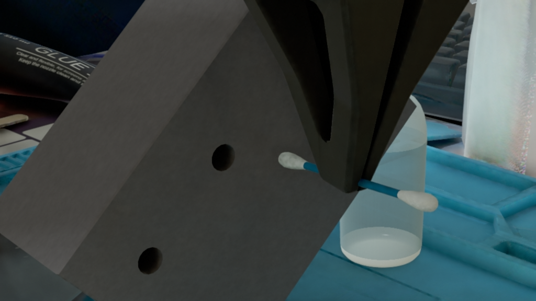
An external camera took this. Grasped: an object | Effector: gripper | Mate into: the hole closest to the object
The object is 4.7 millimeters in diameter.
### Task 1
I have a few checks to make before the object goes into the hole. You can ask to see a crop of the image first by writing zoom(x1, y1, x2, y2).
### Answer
zoom(140, 50, 310, 220)
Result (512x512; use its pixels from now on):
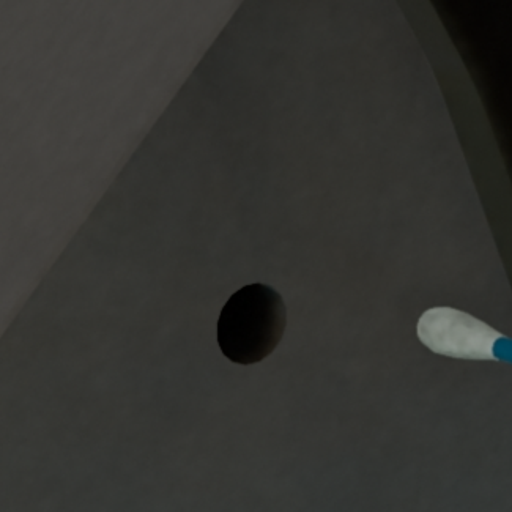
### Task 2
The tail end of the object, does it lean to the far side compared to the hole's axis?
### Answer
no
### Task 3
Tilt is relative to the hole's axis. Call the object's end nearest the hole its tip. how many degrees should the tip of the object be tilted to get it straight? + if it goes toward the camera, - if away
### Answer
+10°
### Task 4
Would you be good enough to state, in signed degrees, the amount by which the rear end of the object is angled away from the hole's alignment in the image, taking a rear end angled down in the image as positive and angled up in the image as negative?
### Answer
-3°
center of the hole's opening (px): [251, 324]
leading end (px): [427, 325]
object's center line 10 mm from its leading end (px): [478, 341]
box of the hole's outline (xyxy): [216, 283, 286, 364]
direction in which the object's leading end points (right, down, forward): [-0.50, -0.15, 0.85]
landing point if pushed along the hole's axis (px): [275, 258]
